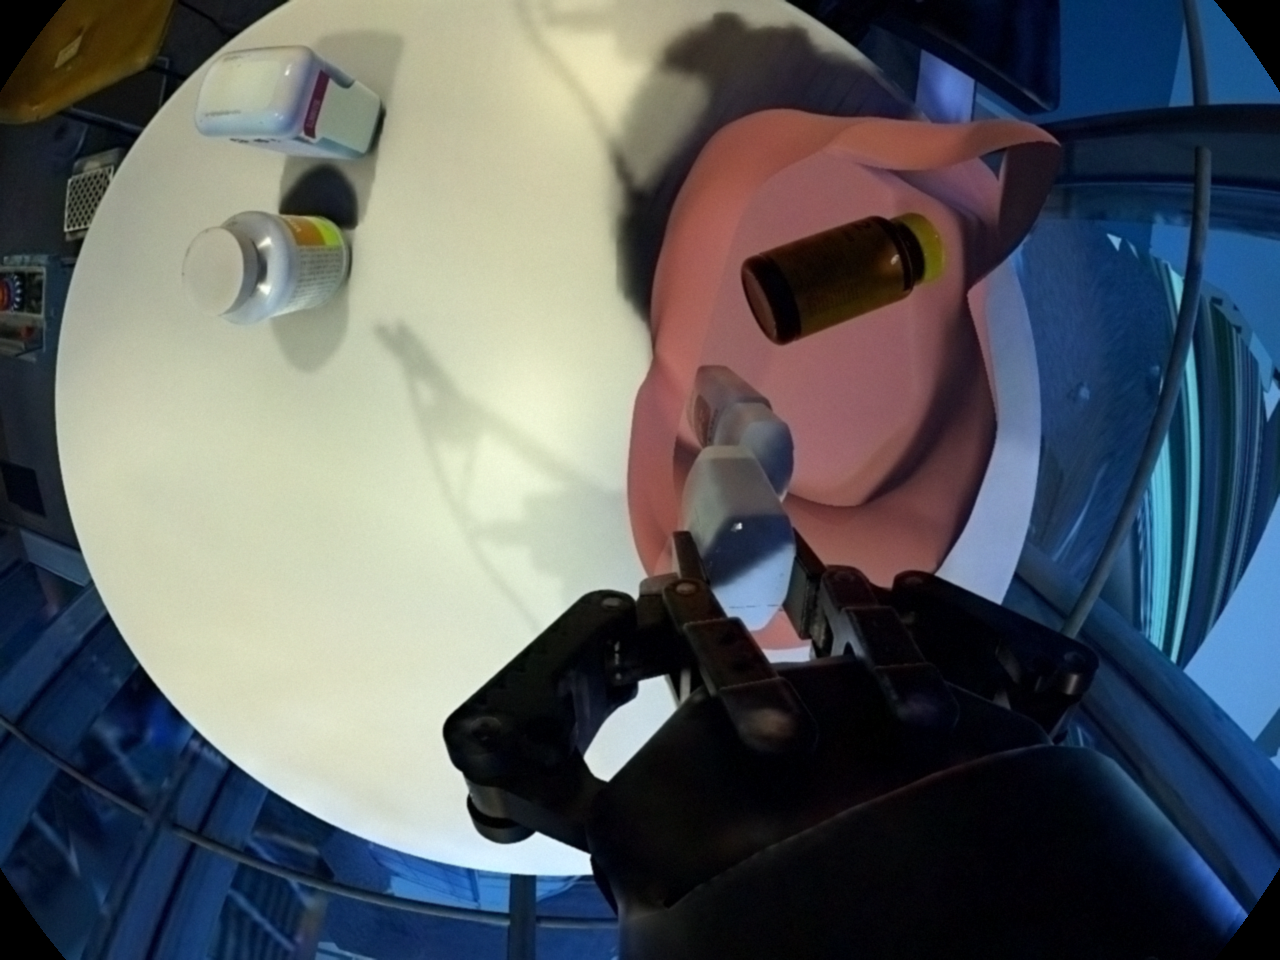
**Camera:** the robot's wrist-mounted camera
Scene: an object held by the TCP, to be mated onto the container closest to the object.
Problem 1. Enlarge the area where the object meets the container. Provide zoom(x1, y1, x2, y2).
zoom(550, 340, 840, 630)
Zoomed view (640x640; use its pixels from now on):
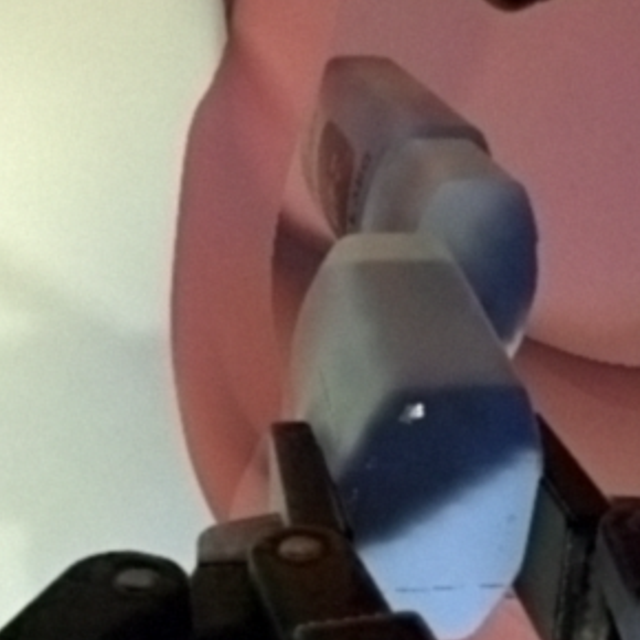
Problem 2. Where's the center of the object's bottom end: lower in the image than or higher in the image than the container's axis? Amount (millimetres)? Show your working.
Leading end at (378, 356), container at (471, 286)
Gap along the axis ≈ 15.3 mm
Pushed straight on, it lands at (359, 318)
Its miss has a component of 28.5 px down in the image
Scale that way ≈ 5.16 px/mm
Offset = 28.5 / 5.16 = 5.5 mm
So: lower, 5.5 mm
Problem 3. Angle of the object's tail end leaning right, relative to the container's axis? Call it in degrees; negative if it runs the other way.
-2
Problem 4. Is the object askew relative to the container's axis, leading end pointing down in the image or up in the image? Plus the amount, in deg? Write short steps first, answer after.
Leading end at (378, 356)
30 mm back along its center line: (414, 466)
If it were straight, that would be at (424, 449)
The difference has a component of 16.9 px down in the image
At about 5.98 px/mm, that's 16.9 / 5.98 = 2.8 mm
Its tail end leans asin(2.8 / 30) = 5° that way, so its leading end points up in the image
So: up, 5 degrees
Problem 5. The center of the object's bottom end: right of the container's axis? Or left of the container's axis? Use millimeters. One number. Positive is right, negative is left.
-20.4
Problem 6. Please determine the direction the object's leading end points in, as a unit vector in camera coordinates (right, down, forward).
[-0.04, -0.49, 0.87]
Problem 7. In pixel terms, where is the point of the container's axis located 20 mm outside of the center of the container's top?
(507, 334)
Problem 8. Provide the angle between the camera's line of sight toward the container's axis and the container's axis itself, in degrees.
29 degrees
